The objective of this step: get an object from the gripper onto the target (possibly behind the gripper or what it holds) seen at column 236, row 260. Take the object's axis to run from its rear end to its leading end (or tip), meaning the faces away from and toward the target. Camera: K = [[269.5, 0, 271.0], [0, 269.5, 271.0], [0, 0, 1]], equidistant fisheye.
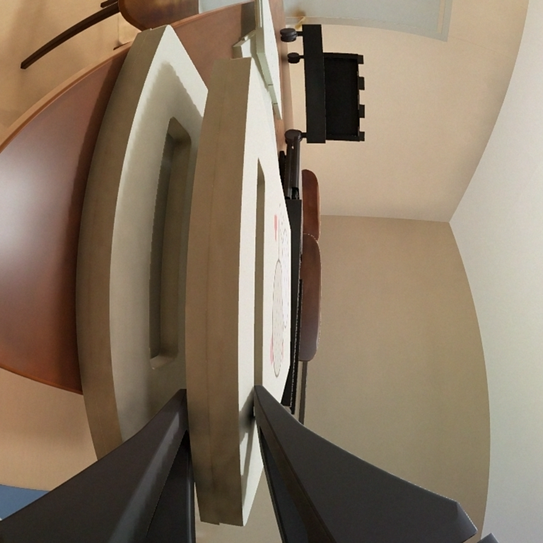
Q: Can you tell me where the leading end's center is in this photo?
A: (261, 293)

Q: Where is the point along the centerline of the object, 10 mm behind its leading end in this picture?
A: (274, 293)

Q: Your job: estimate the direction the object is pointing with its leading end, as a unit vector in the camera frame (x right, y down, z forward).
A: [-0.99, 0.00, 0.12]

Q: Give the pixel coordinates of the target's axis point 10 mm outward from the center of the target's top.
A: (249, 260)

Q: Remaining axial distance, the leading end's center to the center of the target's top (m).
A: 0.018 m

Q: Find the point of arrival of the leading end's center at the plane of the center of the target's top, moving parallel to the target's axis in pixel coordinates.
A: (238, 292)

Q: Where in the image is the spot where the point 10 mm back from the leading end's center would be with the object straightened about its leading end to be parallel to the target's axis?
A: (274, 294)

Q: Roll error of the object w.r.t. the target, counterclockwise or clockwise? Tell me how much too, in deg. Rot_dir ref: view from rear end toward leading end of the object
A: 4° clockwise

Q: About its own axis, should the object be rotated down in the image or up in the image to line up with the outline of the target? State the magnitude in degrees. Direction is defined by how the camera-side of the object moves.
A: 4° down

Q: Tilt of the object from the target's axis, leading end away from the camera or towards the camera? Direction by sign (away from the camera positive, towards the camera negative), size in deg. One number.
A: -1

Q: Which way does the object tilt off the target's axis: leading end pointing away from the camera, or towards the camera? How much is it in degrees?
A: 1° towards

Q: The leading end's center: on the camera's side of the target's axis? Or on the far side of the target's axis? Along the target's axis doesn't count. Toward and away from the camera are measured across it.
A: far side
